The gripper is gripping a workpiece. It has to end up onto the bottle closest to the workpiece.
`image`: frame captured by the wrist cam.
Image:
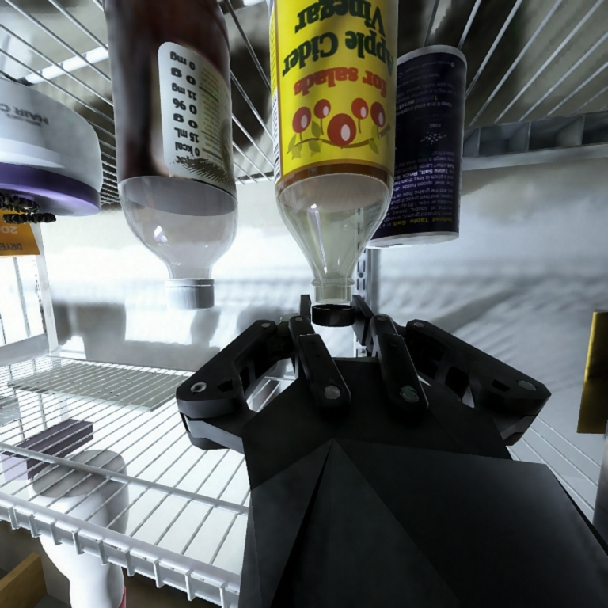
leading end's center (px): (333, 306)
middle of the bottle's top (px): (332, 302)
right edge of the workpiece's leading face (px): (355, 306)
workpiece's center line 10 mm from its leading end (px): (332, 320)
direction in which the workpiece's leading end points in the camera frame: [0.00, -0.99, -0.12]
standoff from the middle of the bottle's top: 4.1 mm
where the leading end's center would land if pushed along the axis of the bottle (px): (333, 300)
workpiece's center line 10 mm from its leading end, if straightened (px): (333, 320)
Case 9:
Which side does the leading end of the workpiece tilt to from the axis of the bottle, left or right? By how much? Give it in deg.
right, 1 degree
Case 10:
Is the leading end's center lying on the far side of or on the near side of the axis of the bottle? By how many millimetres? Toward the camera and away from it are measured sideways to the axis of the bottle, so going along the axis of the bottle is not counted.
Hard to tell from this view: somewhere between 1.0 mm to the far side and 26.0 mm to the far side. A closer look or another angle would help.
